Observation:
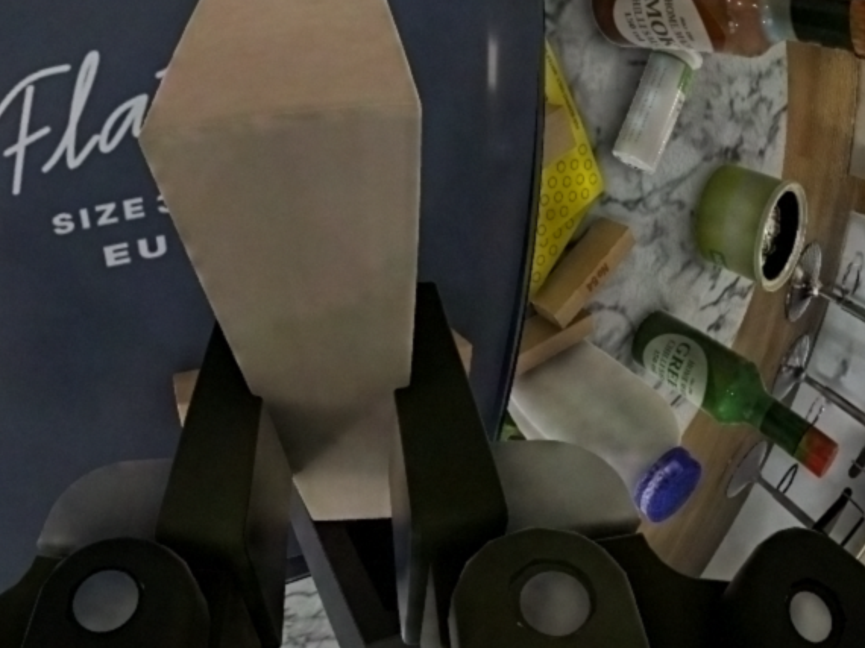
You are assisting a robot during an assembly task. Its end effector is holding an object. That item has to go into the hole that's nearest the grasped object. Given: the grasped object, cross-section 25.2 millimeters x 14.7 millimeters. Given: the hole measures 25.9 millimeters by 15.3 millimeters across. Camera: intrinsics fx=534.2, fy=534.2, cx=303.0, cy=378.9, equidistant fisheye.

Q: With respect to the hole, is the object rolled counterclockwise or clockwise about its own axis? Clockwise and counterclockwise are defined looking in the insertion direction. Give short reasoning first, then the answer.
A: Across its leading end, its midline runs from (312, 453) to (393, 449)
Matched to the hole, that would run from (314, 466) to (390, 437)
So it's rolled about 19° clockwise
=> clockwise

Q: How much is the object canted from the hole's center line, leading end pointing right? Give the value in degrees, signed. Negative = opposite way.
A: 1

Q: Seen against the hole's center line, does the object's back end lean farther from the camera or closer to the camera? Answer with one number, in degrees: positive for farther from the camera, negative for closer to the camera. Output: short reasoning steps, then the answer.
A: If it were straight, the object would be seen about 51° from end-on
It's seen about 22° from end-on
Its back end leans 51 - 22 = 29° closer to the camera, so its leading end points farther from the camera
=> -29

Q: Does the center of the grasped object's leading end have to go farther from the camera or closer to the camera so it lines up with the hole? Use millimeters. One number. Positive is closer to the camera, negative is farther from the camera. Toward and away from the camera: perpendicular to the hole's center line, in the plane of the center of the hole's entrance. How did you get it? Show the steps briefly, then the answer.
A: Leading end at (352, 451), hole at (396, 555)
Gap along the axis ≈ 30.3 mm
Pushed straight in, it lands at (354, 559)
Its miss has a component of 4.8 px closer to the camera
Scale that way ≈ 3.5 px/mm
Offset = 4.8 / 3.5 = 1.4 mm
=> -1.4

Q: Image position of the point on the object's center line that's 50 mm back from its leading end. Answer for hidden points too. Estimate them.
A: (324, 263)

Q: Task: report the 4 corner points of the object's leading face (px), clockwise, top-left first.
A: (312, 392), (389, 387), (397, 518), (312, 521)

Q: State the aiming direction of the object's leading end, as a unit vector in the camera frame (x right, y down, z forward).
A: [0.14, 0.49, 0.86]

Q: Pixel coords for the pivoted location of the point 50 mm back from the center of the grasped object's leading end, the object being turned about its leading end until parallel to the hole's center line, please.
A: (342, 162)

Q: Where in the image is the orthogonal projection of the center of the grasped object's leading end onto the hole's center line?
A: (403, 447)

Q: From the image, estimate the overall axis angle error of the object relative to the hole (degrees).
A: 29 degrees
